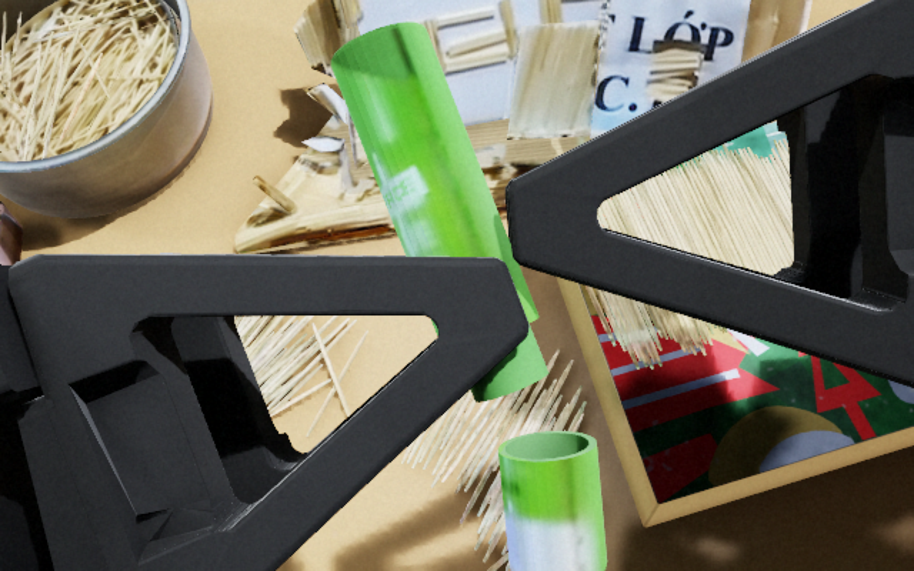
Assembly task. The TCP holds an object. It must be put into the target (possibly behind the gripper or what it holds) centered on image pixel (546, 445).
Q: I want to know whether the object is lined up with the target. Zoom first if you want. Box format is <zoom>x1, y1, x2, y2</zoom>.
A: <zoom>320, 70, 770, 520</zoom>
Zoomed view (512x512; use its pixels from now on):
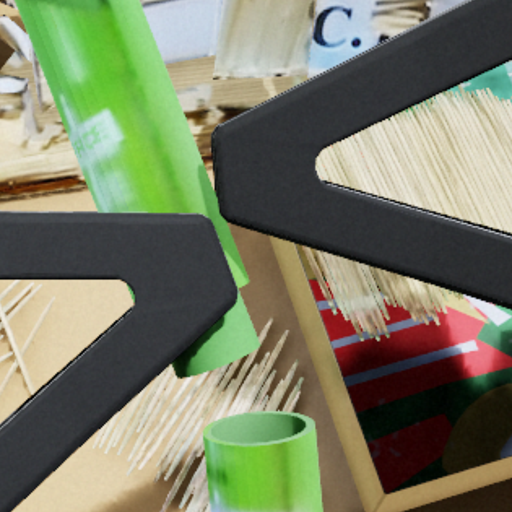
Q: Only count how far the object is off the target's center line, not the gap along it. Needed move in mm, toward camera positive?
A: -3.8 mm
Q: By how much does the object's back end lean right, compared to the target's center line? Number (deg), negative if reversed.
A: -16
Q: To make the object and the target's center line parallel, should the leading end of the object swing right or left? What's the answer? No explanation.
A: left
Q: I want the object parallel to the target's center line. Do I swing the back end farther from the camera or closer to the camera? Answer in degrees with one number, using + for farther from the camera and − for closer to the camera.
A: -5
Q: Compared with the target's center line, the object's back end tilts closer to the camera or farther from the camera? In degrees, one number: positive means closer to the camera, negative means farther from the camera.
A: -5
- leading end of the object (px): (218, 360)
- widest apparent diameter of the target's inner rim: 95 px
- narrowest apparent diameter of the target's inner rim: 29 px
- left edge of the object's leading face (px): (176, 376)
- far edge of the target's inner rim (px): (256, 413)
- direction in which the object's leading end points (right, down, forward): [0.37, 0.93, 0.01]
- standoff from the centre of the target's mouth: 13.0 mm
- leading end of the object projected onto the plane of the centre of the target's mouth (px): (226, 437)
